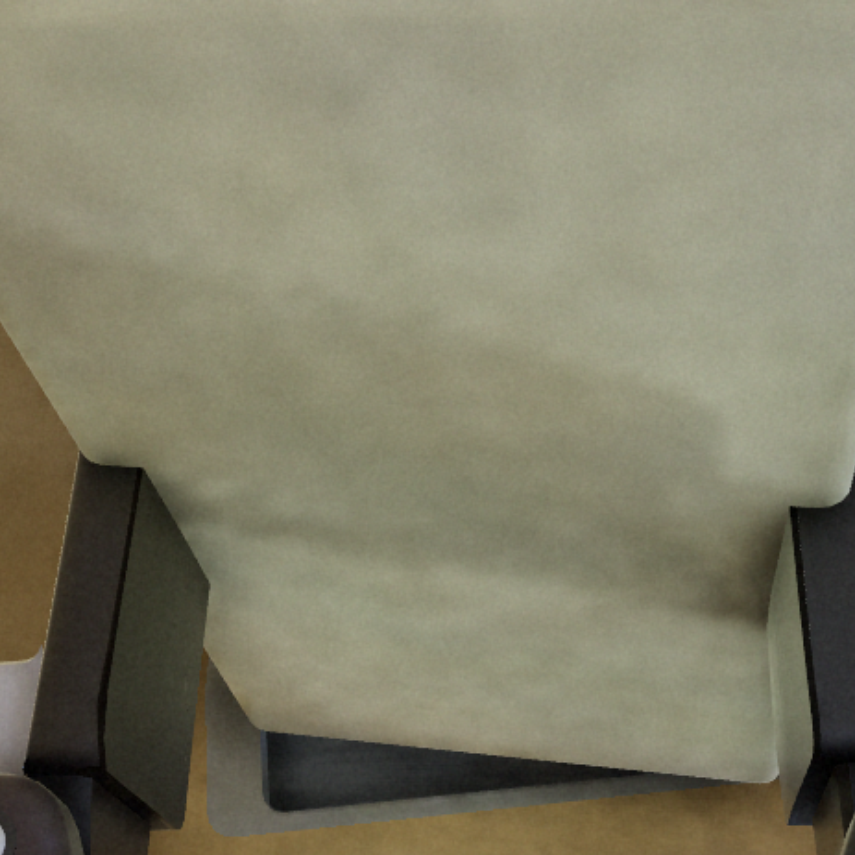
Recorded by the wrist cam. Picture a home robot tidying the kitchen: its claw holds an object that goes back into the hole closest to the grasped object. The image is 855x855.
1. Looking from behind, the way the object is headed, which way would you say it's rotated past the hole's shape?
Clockwise.

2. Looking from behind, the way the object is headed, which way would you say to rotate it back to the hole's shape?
Counterclockwise.

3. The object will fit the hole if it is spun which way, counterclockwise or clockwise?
counterclockwise

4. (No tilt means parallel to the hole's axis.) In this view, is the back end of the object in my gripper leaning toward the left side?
Yes

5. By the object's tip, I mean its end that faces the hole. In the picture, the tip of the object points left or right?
right

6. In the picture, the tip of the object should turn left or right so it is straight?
left

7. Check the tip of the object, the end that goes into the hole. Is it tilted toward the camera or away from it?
Away from it
